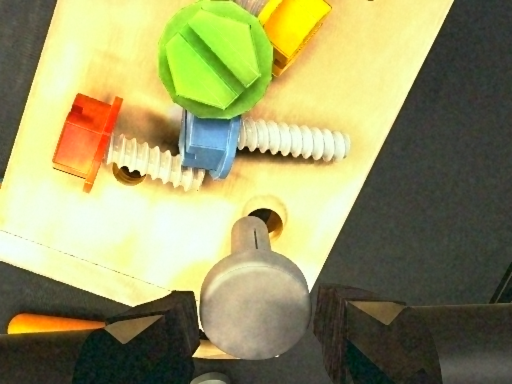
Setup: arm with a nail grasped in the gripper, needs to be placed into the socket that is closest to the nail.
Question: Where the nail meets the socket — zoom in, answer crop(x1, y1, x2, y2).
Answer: crop(170, 200, 310, 340)
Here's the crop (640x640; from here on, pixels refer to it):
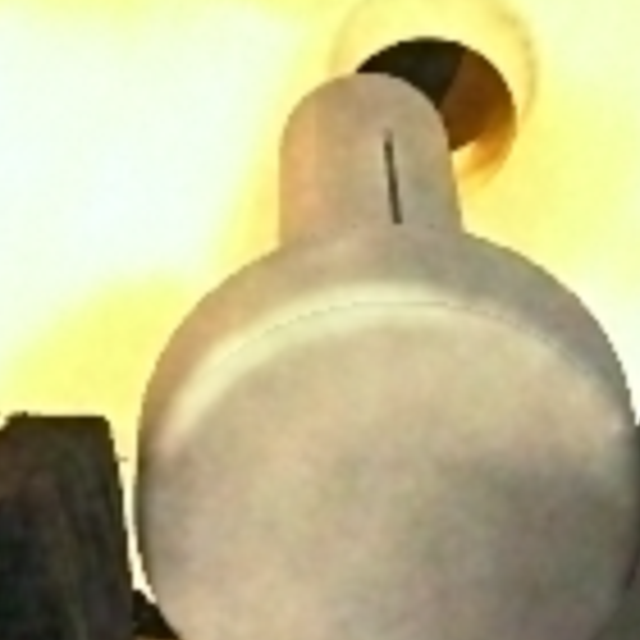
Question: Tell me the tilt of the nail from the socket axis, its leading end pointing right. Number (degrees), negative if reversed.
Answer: 0
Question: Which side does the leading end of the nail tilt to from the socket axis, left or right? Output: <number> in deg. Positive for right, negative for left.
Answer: 0
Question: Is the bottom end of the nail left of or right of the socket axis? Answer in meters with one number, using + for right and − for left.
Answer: -0.005
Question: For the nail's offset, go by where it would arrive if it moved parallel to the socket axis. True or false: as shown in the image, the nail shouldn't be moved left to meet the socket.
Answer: True
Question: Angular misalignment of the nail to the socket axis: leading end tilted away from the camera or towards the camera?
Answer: Towards
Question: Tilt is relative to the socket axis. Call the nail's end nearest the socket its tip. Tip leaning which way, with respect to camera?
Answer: Toward the camera.
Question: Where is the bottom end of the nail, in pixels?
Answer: (363, 147)
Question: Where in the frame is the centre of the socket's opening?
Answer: (426, 123)
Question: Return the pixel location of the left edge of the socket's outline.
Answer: (335, 133)
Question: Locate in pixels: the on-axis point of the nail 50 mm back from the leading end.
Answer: (390, 484)
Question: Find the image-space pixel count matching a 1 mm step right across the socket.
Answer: 11.8
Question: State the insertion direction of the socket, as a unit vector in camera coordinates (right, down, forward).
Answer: [-0.03, -0.28, 0.96]
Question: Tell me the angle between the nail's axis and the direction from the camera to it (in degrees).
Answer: 26°
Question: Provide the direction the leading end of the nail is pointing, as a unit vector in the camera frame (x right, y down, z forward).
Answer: [-0.05, -0.36, 0.93]
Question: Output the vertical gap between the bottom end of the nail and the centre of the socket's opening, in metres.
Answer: 0.003 m
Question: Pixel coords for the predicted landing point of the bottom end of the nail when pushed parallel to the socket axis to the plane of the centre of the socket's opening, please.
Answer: (362, 133)
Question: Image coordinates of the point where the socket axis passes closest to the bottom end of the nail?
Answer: (428, 137)
